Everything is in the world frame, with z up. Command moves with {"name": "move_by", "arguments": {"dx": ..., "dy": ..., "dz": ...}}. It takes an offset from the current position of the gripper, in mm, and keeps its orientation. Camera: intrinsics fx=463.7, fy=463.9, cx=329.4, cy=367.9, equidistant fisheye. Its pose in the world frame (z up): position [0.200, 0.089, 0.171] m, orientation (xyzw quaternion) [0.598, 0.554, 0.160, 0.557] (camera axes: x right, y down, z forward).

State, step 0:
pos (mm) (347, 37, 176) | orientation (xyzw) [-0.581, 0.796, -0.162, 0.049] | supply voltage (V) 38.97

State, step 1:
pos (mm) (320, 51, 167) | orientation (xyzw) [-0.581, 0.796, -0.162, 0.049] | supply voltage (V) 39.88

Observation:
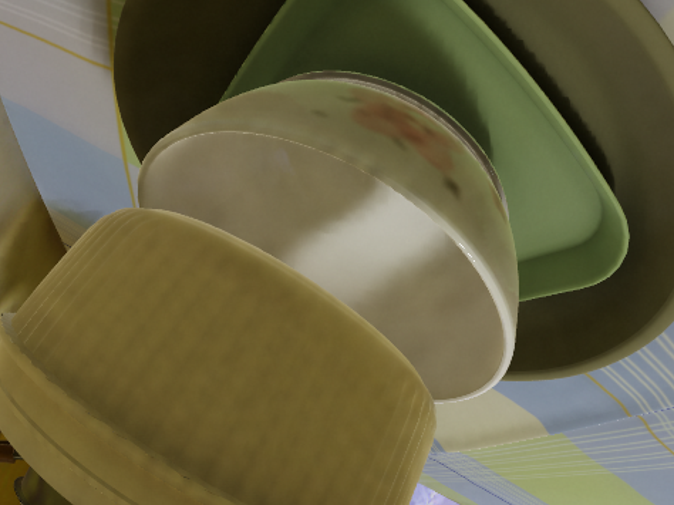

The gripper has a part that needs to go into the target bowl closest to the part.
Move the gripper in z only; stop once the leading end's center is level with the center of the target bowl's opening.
{"name": "move_by", "arguments": {"dx": 0, "dy": 0, "dz": -13}}
